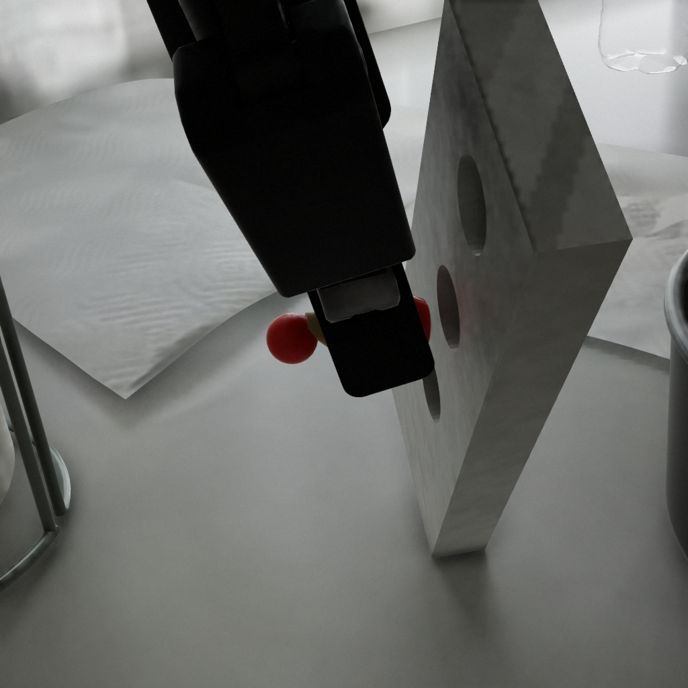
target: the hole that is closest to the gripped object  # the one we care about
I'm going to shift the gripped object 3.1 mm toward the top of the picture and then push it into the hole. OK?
Not yet. Tilt the gripped object's back end 8° toward the bottom of the picture and 4° to the far side, pivoting on its leading end. Then make that move, and guide it straight in.

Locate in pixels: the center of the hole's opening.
[447, 308]

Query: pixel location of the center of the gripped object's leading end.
[425, 324]

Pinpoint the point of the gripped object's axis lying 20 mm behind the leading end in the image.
[343, 325]

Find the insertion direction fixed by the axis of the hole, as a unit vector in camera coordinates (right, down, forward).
[0.98, -0.15, 0.11]

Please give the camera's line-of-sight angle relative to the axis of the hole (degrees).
77

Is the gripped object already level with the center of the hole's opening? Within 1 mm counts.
No

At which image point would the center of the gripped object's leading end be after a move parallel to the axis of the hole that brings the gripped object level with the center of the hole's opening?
[448, 321]

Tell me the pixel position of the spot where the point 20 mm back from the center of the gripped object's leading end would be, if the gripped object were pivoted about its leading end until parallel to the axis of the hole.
[343, 337]
